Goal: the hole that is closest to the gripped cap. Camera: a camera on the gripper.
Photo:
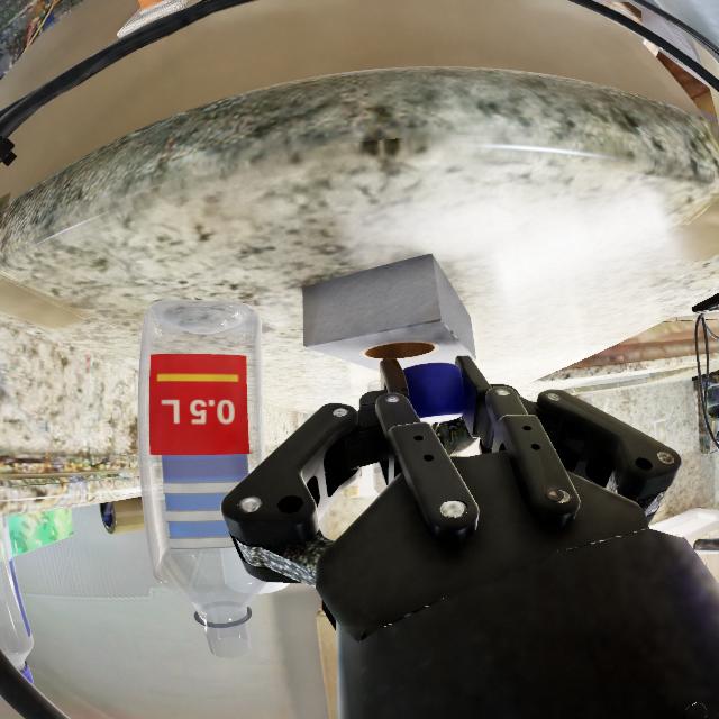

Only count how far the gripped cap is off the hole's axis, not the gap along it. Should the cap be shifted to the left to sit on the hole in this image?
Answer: Yes
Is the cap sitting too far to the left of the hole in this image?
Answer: No
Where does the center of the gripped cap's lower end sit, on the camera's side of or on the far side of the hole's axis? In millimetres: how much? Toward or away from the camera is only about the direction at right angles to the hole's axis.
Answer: Hard to tell from this view: somewhere between 5.0 mm to the camera's side and 6.0 mm to the far side. I'd look again from closer, or from another side.
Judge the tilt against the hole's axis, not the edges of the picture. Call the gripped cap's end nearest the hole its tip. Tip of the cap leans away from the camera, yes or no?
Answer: Yes
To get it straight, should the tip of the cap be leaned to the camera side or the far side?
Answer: Lean it 4° to the camera side.
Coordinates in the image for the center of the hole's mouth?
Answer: x=399, y=351
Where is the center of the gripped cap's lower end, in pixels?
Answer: x=427, y=370
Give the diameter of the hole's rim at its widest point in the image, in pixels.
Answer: 70 px
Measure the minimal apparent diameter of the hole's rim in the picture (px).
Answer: 16 px
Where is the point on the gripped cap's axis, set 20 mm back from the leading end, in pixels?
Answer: x=431, y=413
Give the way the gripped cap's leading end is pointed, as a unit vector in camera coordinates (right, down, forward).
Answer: [-0.06, -0.96, 0.29]
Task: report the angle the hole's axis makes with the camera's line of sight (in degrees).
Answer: 77°
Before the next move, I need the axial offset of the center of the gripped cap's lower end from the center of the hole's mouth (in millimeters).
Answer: 10.4 mm
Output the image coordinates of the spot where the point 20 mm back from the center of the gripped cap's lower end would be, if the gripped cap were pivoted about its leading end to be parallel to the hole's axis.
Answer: x=431, y=414
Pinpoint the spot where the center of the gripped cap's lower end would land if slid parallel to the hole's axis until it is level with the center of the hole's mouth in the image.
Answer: x=425, y=348
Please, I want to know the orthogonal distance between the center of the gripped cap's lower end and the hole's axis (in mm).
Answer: 12.0 mm
